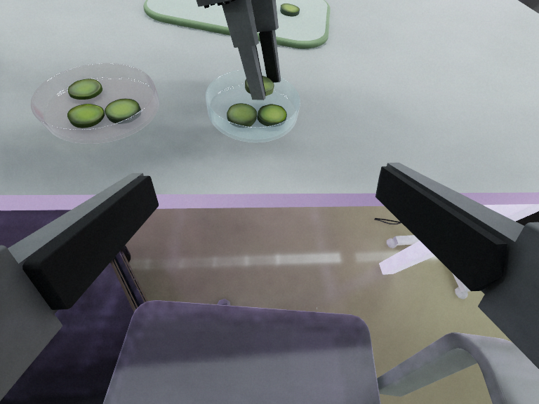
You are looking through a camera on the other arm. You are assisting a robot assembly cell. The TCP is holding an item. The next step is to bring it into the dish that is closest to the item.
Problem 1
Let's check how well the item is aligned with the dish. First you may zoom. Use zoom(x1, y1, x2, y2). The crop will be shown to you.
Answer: zoom(150, 10, 330, 190)
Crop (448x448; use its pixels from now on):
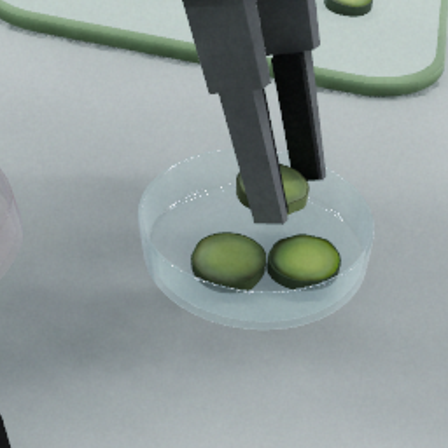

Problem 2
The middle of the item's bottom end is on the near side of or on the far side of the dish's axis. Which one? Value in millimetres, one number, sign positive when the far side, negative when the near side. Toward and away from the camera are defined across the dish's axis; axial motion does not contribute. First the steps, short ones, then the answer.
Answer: Bottom at (273, 194), dish at (258, 212)
Gap along the axis ≈ 2.3 mm
Pushed straight in, it lands at (273, 199)
Its miss has a component of 14.7 px to the far side
Scale that way ≈ 1.44 px/mm
Offset = 14.7 / 1.44 = 10.2 mm
=> 10.2

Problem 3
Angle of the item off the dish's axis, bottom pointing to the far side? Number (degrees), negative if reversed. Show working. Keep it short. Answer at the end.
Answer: Bottom at (273, 194)
10 mm back along its center line: (275, 170)
If it were straight, that would be at (274, 171)
The difference has a component of 0.7 px to the far side
At about 1.4 px/mm, that's 0.7 / 1.4 = 0.5 mm
Its back end leans asin(0.5 / 10) = 3° that way, so its bottom points to the near side
=> -3

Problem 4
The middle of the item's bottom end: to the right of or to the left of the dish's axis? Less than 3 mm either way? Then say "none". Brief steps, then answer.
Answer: Bottom at (273, 194), dish at (258, 212)
Gap along the axis ≈ 2.3 mm
Pushed straight in, it lands at (273, 199)
Its miss has a component of 13.9 px right
Scale that way ≈ 2.39 px/mm
Offset = 13.9 / 2.39 = 5.8 mm
=> Right
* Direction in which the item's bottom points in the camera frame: [-0.14, 0.55, 0.82]
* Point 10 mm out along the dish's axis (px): (259, 190)
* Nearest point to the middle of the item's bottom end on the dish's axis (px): (258, 207)
